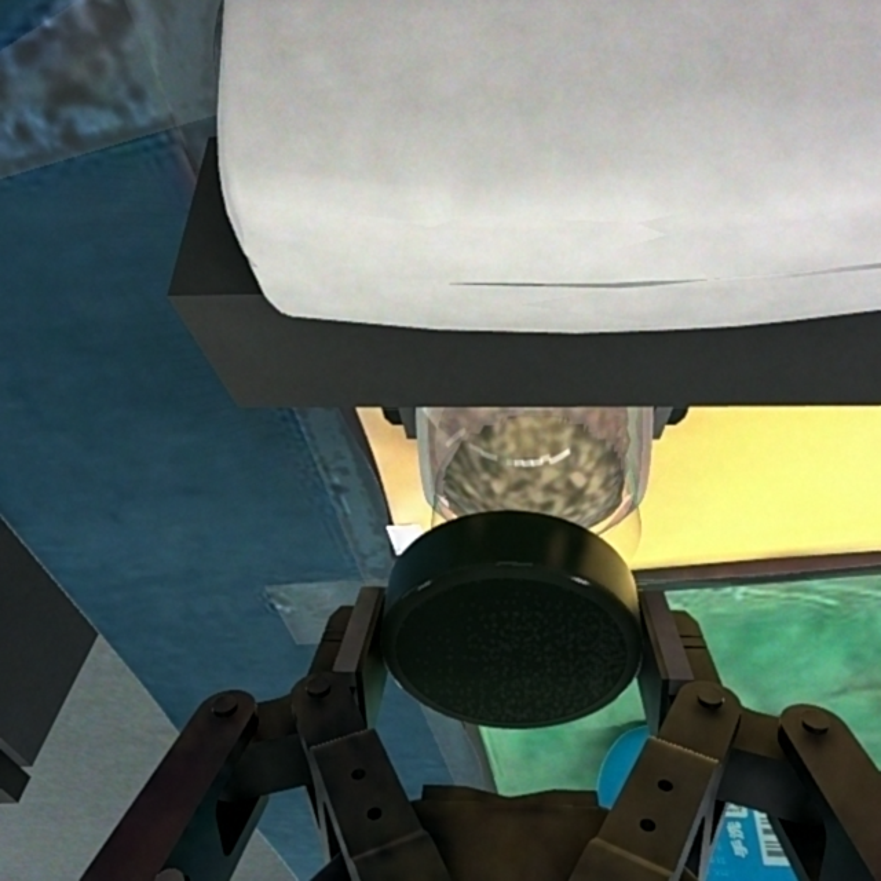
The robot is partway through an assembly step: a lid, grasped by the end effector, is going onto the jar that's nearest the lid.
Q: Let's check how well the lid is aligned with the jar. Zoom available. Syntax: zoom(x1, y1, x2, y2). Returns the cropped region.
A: zoom(370, 370, 770, 770)
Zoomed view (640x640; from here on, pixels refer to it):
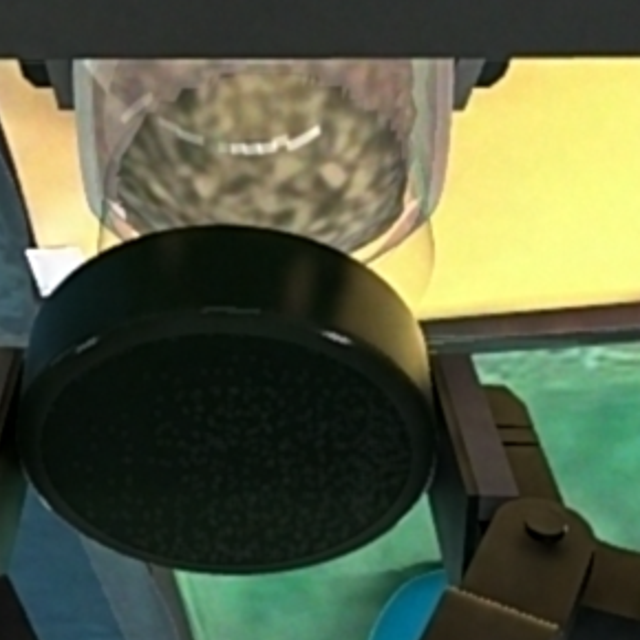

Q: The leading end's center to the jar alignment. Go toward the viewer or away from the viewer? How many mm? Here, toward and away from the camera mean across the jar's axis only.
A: 0 mm

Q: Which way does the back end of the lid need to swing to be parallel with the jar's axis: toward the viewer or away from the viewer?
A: Away

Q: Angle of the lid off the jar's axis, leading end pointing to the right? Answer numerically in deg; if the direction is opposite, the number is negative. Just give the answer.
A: 0

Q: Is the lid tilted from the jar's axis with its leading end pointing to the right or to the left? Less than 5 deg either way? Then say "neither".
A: neither
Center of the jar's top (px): (262, 221)
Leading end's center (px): (224, 367)
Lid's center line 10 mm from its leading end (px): (223, 416)
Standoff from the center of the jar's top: 34 mm
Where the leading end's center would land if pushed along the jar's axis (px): (224, 222)
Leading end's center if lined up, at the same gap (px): (266, 366)
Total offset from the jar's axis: 7 mm
